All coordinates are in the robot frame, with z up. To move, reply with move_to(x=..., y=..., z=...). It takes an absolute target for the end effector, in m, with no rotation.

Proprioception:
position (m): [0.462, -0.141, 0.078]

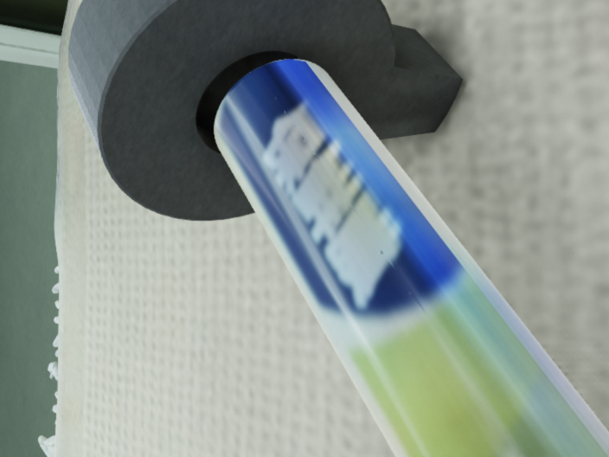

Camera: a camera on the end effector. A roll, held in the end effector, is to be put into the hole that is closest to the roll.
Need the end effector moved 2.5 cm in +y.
move_to(x=0.462, y=-0.116, z=0.078)
